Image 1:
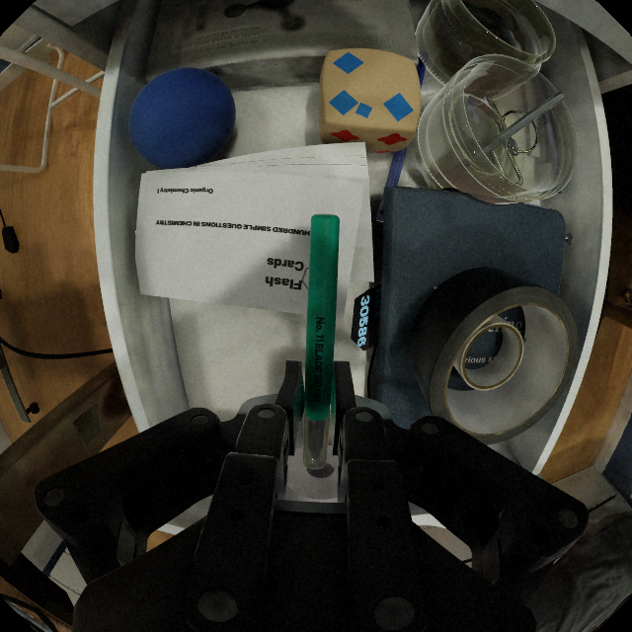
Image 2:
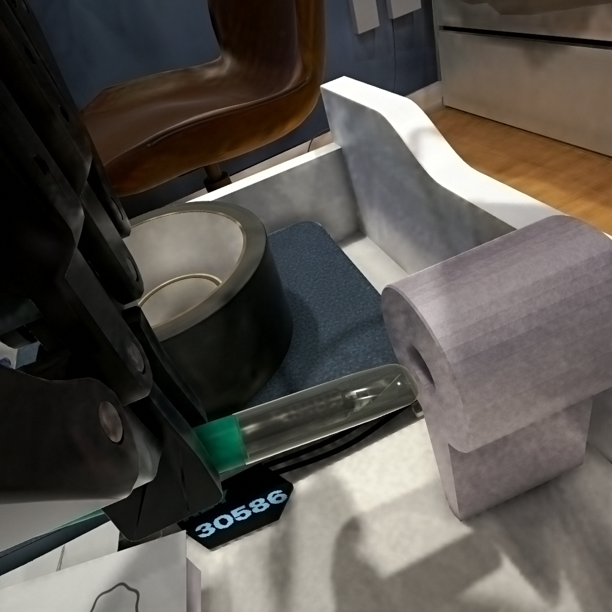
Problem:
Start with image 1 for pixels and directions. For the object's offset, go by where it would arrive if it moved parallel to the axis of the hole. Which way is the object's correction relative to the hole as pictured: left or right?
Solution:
Right

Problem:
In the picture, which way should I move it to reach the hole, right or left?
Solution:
right

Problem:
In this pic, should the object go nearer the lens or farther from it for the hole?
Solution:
Farther

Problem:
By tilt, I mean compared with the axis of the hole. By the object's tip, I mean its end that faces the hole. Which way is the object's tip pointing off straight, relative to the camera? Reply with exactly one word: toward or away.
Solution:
away

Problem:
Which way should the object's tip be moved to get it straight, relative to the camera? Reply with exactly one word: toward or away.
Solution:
toward

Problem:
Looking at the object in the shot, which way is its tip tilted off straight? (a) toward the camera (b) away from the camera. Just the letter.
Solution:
b
